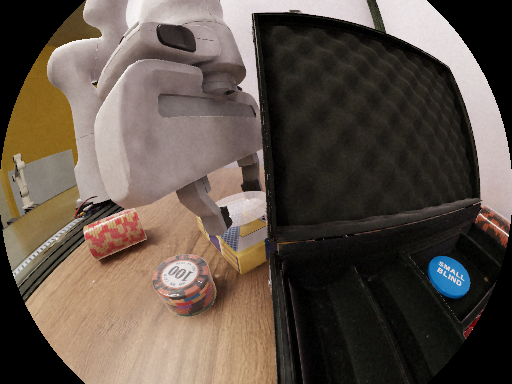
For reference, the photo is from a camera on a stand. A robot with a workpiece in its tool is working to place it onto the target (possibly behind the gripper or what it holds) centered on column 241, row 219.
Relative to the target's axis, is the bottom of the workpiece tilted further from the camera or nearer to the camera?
nearer

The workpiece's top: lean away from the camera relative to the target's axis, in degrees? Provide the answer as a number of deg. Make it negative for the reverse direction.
5

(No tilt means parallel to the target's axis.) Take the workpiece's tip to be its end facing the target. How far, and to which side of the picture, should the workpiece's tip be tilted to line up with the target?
9° to the left

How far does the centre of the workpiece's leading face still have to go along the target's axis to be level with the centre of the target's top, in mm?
8.4 mm

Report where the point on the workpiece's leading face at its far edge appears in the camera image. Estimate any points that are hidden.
(238, 202)

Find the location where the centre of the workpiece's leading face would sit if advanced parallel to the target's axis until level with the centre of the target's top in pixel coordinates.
(240, 219)

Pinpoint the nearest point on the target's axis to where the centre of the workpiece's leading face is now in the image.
(240, 211)

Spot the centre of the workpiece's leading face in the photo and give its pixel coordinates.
(239, 212)

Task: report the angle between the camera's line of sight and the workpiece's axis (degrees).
69

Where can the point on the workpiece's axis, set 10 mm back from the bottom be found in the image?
(236, 202)

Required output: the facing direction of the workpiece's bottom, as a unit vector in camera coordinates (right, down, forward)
[0.24, 0.93, 0.28]
